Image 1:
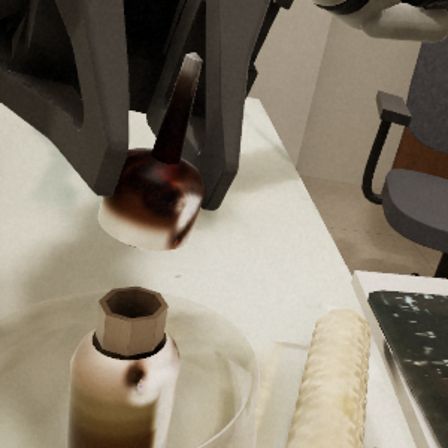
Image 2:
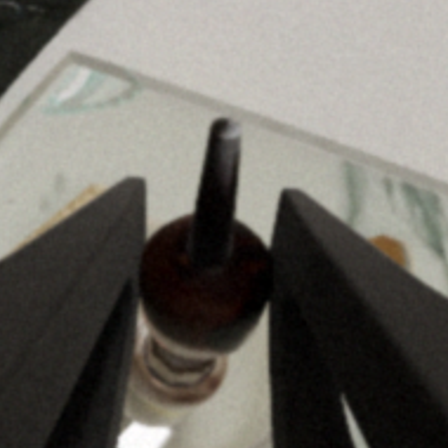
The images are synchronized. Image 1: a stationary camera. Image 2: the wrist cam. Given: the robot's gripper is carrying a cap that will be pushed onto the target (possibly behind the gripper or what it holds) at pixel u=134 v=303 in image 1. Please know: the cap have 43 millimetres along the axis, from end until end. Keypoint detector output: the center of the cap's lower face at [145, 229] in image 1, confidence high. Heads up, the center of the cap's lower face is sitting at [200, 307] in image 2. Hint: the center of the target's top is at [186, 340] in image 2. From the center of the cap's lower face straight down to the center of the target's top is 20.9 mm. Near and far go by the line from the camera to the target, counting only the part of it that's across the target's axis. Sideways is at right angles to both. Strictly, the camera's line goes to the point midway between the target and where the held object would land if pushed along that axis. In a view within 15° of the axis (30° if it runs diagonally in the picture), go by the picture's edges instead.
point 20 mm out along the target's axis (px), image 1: [143, 233]
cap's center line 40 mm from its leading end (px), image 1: [191, 68]
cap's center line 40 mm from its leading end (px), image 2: [223, 142]
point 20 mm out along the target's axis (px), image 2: [202, 309]
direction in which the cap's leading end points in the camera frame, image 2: [-0.06, 0.72, 0.69]
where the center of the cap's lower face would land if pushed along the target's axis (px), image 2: [185, 340]
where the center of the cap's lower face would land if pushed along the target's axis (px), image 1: [135, 302]
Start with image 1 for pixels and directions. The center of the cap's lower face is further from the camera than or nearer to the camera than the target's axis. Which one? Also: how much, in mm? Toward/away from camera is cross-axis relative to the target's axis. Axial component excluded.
0 mm
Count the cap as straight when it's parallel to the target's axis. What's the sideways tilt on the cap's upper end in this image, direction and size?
Right, 7°
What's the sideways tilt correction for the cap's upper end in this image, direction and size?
Left, 7°
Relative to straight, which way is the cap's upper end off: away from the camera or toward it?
Its upper end is off toward the camera.
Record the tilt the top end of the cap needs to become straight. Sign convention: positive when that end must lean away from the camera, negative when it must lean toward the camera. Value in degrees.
3°
